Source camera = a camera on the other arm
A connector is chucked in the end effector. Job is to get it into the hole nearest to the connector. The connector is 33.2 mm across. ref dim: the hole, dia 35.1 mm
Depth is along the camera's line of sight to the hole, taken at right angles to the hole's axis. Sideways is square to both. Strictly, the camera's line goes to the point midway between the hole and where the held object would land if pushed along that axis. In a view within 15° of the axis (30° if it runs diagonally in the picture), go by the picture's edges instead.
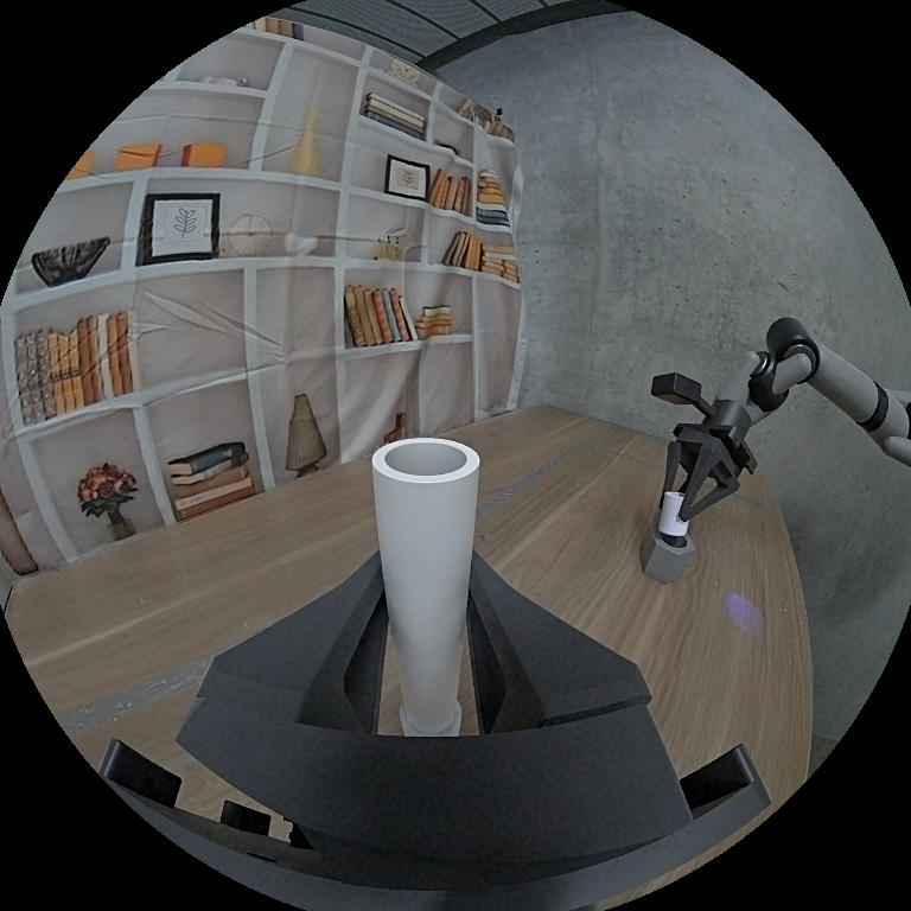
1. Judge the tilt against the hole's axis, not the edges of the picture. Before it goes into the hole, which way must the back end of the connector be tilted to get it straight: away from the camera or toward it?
The back end must be tilted 14° toward the camera.

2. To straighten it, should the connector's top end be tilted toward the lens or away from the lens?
Toward the lens, 14 degrees.

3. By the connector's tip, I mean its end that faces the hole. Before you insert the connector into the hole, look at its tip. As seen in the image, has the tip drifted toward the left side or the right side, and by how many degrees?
The right side, 11 degrees

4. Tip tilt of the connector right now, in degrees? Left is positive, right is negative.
-11°

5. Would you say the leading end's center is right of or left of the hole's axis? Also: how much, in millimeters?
left, 4.9 mm

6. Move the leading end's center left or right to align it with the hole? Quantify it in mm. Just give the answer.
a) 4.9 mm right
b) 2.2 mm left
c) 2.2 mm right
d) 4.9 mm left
a

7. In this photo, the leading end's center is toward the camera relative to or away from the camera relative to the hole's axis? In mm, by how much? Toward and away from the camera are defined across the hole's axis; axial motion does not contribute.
Can't tell exactly from this view: somewhere between 15.0 mm toward and 3.0 mm toward. I'd look again from closer, or from another side.

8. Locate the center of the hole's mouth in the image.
[673, 538]

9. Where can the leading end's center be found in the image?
[672, 531]

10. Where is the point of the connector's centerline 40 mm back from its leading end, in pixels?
[678, 496]

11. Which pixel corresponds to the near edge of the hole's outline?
[670, 546]

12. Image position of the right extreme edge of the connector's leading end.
[685, 534]

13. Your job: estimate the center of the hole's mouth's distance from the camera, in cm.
40.6 cm

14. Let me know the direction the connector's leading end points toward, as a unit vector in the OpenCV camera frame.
[-0.07, 0.99, 0.10]

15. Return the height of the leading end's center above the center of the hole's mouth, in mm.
10.9 mm

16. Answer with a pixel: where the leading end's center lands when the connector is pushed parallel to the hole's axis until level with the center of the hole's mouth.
[668, 539]
